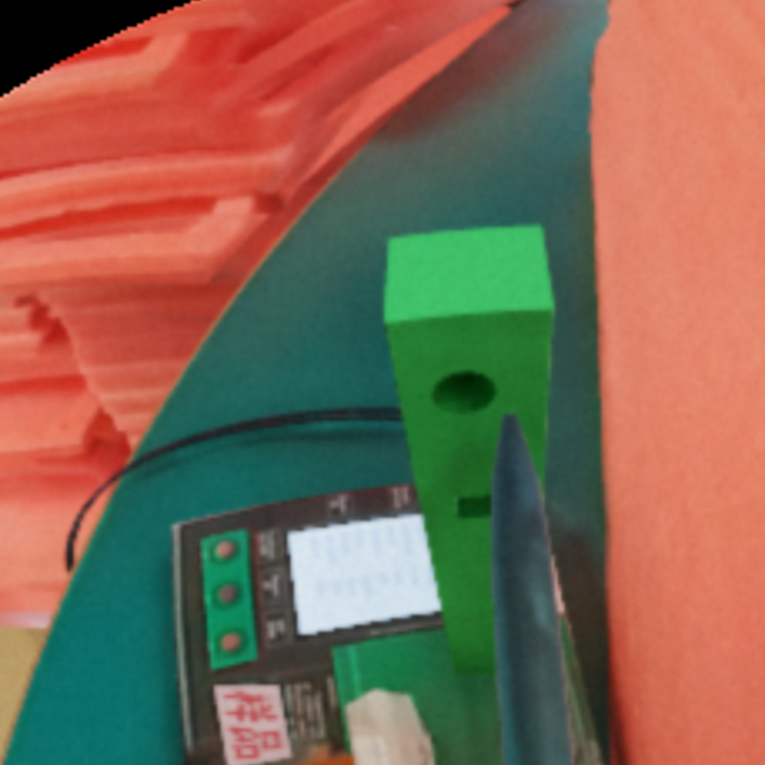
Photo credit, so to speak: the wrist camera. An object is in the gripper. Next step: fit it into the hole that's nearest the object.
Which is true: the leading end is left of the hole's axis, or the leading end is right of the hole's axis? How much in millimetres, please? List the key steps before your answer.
Leading end at [509, 417], hole at [464, 393]
Gap along the axis ≈ 6.4 mm
Pushed straight in, it lands at [507, 385]
Its miss has a component of 43.3 px right
Scale that way ≈ 7.88 px/mm
Offset = 43.3 / 7.88 = 5.5 mm
So: right, 5.5 mm
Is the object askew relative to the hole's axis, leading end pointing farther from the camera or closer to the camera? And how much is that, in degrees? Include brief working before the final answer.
Leading end at [509, 417]
30 mm back along its center line: [524, 594]
If it were straight, that would be at [527, 606]
The difference has a component of 10.8 px closer to the camera
At about 4.53 px/mm, that's 10.8 / 4.53 = 2.4 mm
Its rear end leans asin(2.4 / 30) = 5° that way, so its leading end points farther from the camera
So: farther, 5°
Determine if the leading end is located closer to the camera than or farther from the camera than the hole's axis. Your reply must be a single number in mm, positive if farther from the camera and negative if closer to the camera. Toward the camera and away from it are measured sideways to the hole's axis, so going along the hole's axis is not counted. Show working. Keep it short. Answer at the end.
Leading end at [509, 417], hole at [464, 393]
Gap along the axis ≈ 6.4 mm
Pushed straight in, it lands at [507, 385]
Its miss has a component of 3.8 px closer to the camera
Scale that way ≈ 5.04 px/mm
Offset = 3.8 / 5.04 = 0.8 mm
So: -0.8
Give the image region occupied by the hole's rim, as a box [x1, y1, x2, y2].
[431, 371, 496, 413]
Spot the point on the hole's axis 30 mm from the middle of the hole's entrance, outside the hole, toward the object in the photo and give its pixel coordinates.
[473, 568]
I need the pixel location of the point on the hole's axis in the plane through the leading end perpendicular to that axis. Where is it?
[465, 425]
